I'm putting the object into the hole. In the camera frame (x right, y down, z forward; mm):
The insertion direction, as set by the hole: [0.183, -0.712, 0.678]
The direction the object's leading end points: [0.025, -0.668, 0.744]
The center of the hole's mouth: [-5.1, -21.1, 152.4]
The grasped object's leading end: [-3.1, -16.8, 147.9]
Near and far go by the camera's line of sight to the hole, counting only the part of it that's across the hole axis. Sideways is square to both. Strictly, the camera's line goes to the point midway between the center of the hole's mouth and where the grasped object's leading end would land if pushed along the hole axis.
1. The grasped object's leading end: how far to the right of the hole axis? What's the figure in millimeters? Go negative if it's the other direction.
3

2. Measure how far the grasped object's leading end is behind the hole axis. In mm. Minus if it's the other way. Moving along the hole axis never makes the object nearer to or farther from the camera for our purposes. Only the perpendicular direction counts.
-1

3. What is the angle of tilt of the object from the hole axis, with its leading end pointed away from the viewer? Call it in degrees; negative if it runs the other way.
6.7

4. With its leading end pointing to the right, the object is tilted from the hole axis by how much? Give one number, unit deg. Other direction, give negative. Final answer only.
-7.6
